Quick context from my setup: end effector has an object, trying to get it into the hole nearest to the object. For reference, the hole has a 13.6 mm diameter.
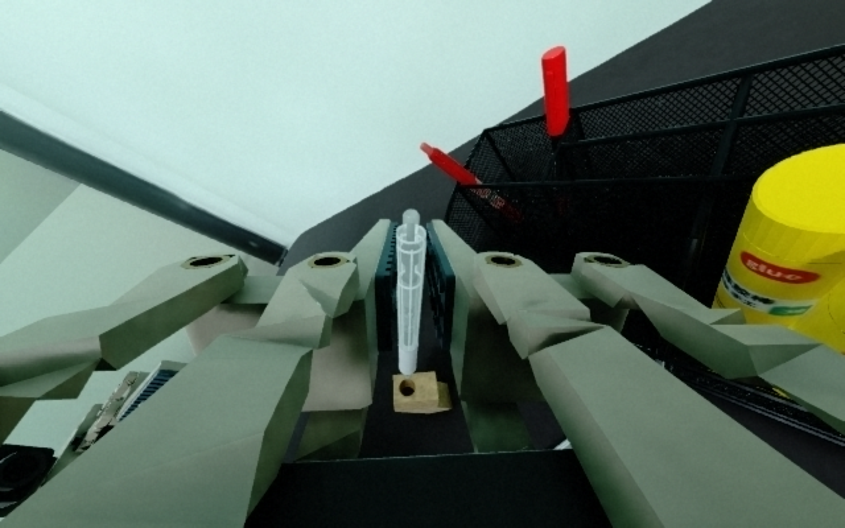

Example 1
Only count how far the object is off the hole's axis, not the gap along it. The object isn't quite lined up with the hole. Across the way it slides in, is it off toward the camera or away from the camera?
toward
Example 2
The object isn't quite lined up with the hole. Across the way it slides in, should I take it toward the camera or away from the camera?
away
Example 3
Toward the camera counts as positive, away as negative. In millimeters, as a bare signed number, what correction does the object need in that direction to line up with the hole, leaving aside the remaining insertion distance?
-2
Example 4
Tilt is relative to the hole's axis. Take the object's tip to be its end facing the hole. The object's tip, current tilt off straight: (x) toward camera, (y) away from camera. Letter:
y
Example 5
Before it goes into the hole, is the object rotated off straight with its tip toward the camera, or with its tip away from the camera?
It's rotated with its tip away from the camera.
